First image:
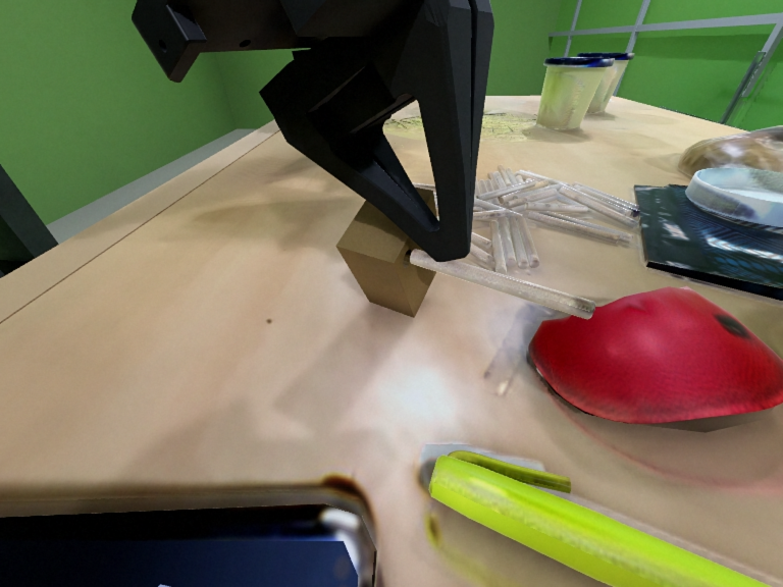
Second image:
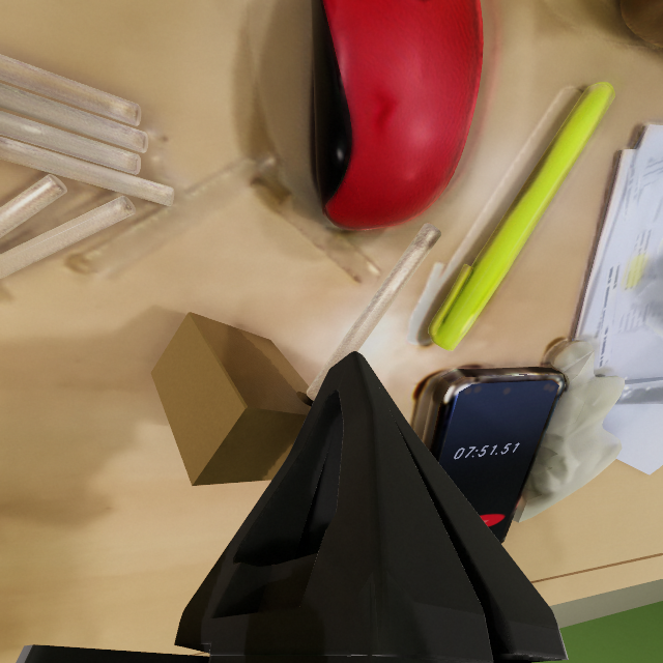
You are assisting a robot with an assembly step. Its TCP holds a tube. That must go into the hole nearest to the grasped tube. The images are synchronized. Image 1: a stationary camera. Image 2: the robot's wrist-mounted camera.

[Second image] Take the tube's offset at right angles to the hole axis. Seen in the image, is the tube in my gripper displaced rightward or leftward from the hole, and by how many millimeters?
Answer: Rightward, 2 mm
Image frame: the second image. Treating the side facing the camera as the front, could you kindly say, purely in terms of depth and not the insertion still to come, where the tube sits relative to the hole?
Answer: In front of it
